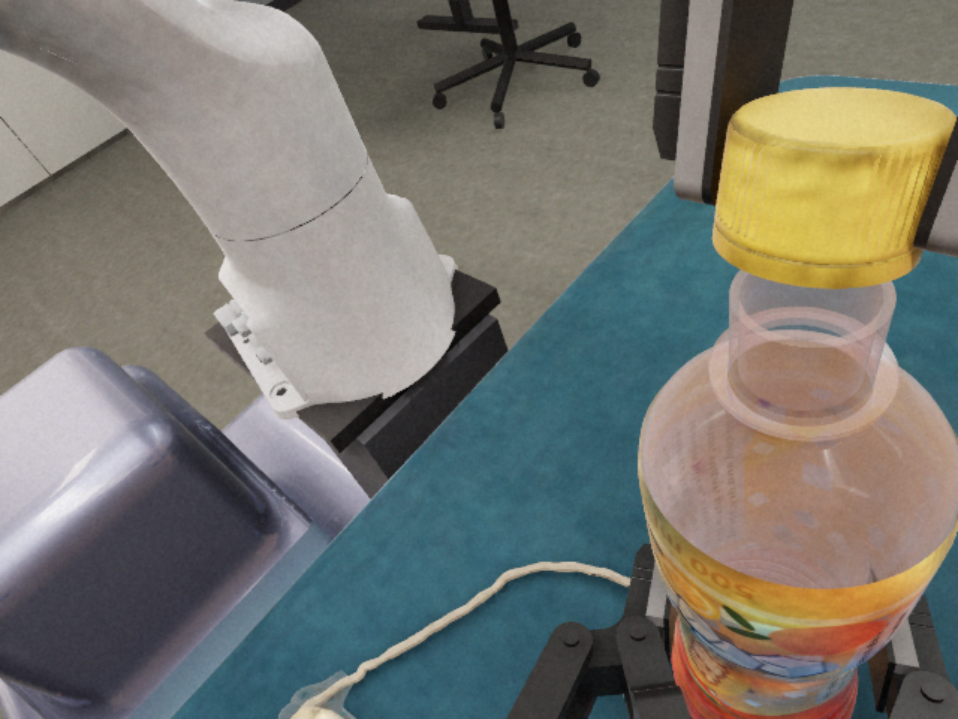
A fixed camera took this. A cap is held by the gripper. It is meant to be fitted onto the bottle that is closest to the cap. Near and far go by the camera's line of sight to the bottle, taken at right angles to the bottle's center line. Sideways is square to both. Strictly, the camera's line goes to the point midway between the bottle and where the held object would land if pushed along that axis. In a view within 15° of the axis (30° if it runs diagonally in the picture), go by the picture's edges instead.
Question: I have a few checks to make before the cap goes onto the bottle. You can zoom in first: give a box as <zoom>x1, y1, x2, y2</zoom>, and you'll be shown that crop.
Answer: <zoom>570, 10, 950, 390</zoom>
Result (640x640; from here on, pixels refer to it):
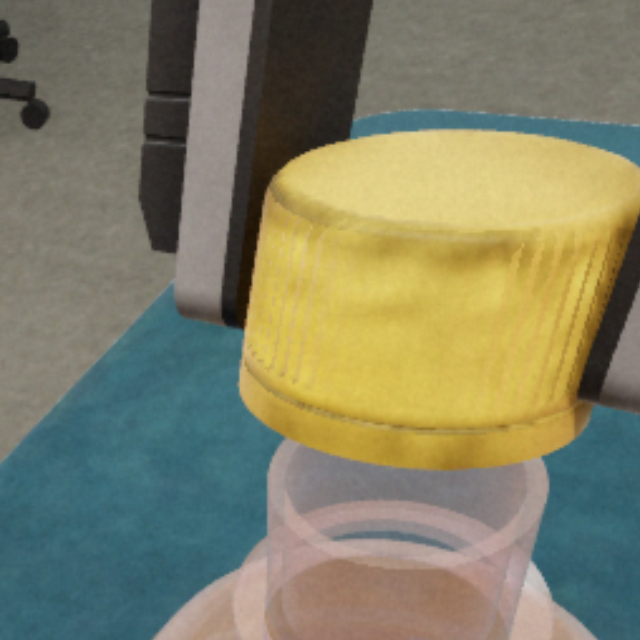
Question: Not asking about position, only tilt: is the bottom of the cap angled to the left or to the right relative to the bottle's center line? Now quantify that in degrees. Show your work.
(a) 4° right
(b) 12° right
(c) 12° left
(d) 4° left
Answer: Bottom at (405,388)
20 mm back along its center line: (452,176)
If it were straight, that would be at (432,200)
The difference has a component of 17.2 px to the right
At about 13.39 px/mm, that's 17.2 / 13.39 = 1.3 mm
Its tail end leans asin(1.3 / 20) = 4° that way, so its bottom points to the left
Final answer: d
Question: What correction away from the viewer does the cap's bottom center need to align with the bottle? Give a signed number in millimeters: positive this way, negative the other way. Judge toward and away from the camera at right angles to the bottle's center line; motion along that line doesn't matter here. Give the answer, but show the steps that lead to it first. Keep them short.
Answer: Bottom at (405,388), bottle at (401,476)
Gap along the axis ≈ 8.7 mm
Pushed straight on, it lands at (395,455)
Its miss has a component of 20.5 px away from the viewer
Scale that way ≈ 6.79 px/mm
Offset = 20.5 / 6.79 = 3.0 mm
Final answer: -3.0
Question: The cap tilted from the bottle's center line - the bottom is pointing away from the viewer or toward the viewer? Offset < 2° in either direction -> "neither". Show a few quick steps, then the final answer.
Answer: If it were straight, the cap would be seen about 51° from end-on
It's seen about 64° from end-on
Its tail end leans 64 - 51 = 13° away from the viewer, so its bottom points toward the viewer
Final answer: toward
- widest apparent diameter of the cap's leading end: 353 px
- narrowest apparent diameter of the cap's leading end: 142 px
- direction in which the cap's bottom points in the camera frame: [0.11, 0.80, 0.59]
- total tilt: 14°
